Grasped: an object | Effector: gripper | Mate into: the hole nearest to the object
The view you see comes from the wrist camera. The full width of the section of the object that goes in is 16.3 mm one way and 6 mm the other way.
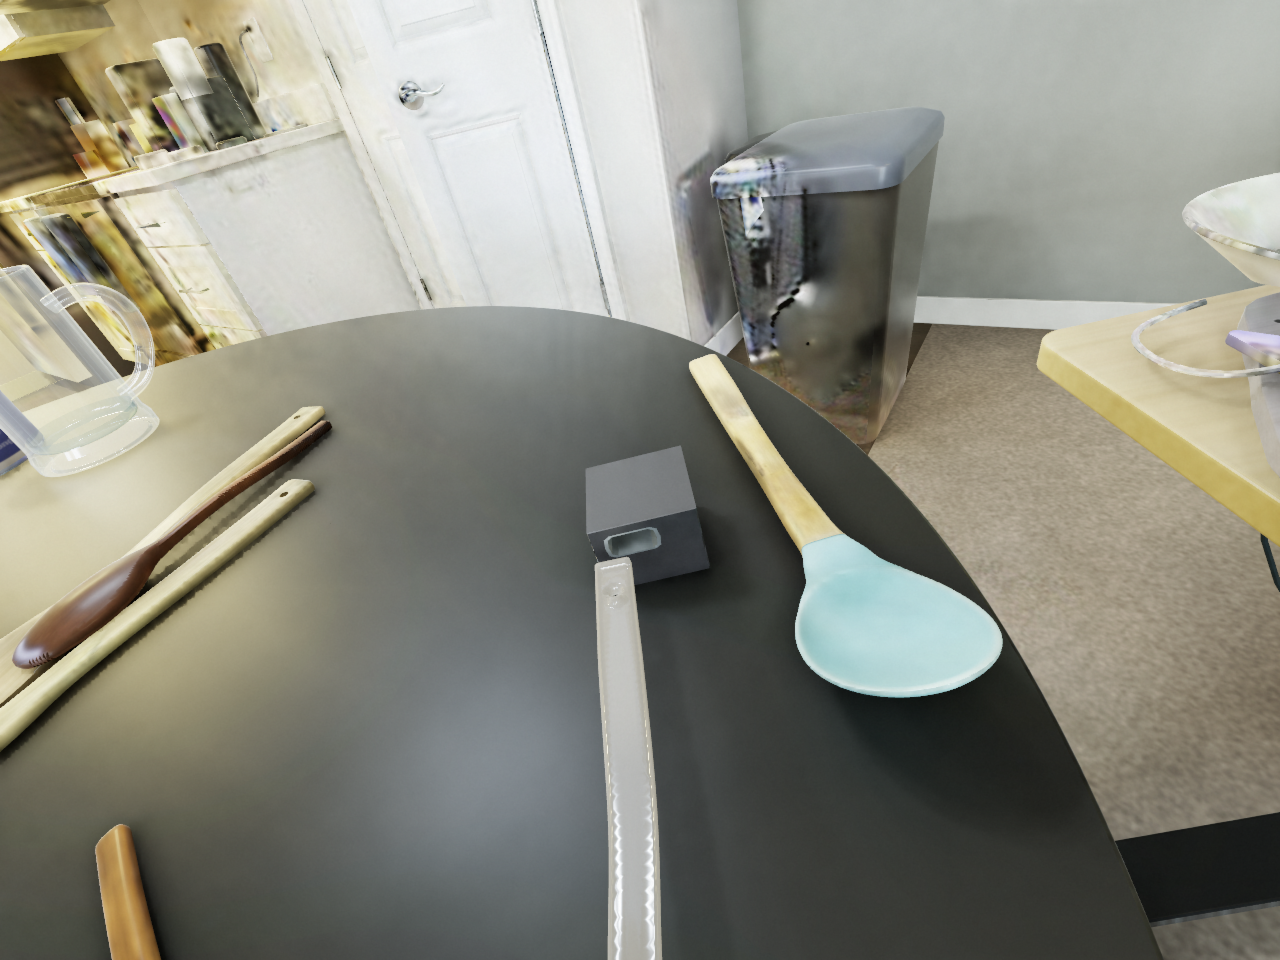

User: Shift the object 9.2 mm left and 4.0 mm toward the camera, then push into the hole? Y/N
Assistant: No. That move goes the wrong way. Tilt the object's rear end 4° away from the camera, pivoting on its leading end. Roll it 3° counterclockwise, as seen from its rear end. Shift the object 9.2 mm right and 4.0 mm toward the camera. Then guide it straight in.
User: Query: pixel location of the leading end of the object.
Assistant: x=612, y=562
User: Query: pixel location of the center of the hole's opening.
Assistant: x=632, y=542
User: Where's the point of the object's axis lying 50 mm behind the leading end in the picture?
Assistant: x=618, y=654
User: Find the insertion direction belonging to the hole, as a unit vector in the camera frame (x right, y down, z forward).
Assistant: [-0.08, -0.59, 0.80]
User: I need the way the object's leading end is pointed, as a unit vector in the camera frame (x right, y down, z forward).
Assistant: [-0.08, -0.53, 0.84]
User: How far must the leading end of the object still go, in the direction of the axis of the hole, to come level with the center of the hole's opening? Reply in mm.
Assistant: 7.4 mm
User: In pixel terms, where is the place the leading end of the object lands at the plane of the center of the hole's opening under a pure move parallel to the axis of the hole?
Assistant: x=612, y=551
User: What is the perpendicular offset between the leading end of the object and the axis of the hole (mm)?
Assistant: 10.0 mm
